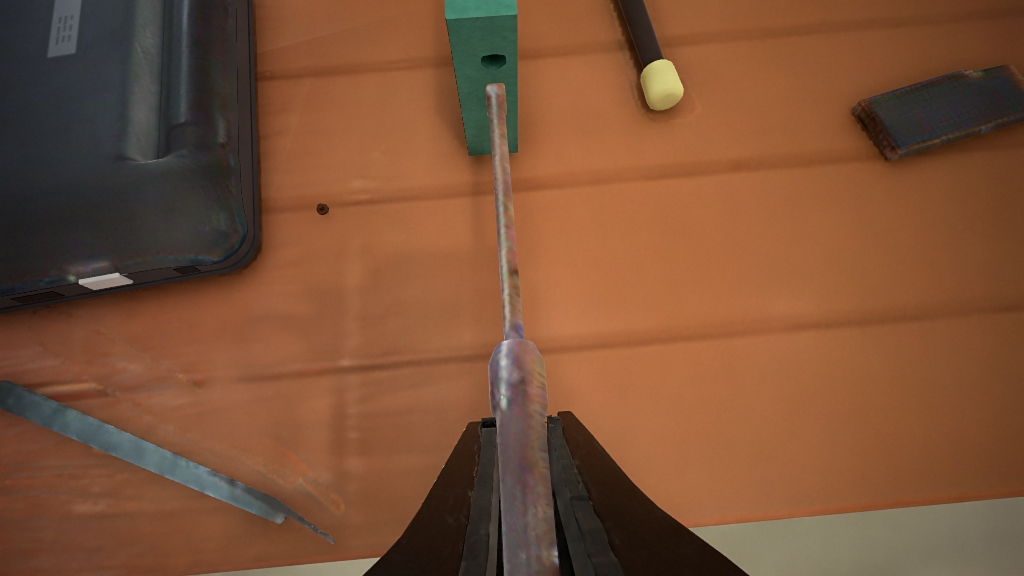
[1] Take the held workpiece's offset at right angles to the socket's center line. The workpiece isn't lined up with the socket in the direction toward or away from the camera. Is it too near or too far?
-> Too near
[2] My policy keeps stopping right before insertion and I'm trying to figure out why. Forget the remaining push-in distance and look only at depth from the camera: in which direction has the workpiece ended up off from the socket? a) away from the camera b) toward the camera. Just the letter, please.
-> b
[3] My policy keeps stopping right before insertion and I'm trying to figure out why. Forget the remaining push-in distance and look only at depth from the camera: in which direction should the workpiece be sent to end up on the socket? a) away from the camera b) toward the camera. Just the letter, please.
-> a
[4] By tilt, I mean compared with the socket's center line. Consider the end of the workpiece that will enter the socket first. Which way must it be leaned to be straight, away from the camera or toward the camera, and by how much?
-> Toward the camera, 6°
